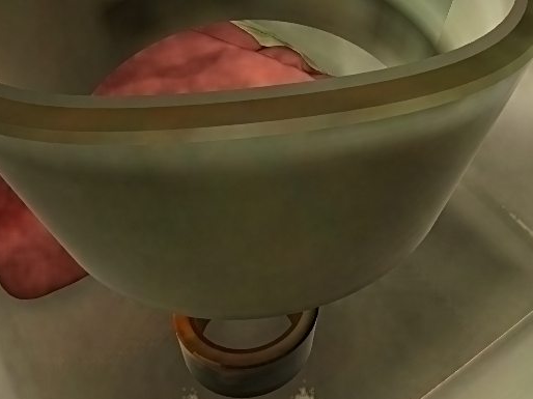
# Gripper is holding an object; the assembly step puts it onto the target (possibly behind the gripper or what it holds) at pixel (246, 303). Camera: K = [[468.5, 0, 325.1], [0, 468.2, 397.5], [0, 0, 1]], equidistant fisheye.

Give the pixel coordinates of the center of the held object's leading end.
[242, 123]
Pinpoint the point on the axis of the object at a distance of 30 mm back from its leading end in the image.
[232, 3]
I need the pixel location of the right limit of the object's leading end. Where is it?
[448, 125]
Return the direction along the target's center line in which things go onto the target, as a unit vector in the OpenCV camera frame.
[-0.12, 0.39, 0.91]
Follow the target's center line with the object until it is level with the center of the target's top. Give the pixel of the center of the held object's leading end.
[246, 304]
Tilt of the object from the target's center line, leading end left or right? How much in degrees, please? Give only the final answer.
Right, 3°
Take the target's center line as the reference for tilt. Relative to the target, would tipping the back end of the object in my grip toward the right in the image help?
Yes
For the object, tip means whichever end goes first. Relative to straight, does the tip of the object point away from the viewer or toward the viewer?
away
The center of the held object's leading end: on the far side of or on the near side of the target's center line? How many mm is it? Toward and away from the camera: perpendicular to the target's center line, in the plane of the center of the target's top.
Near side, 0.4 mm
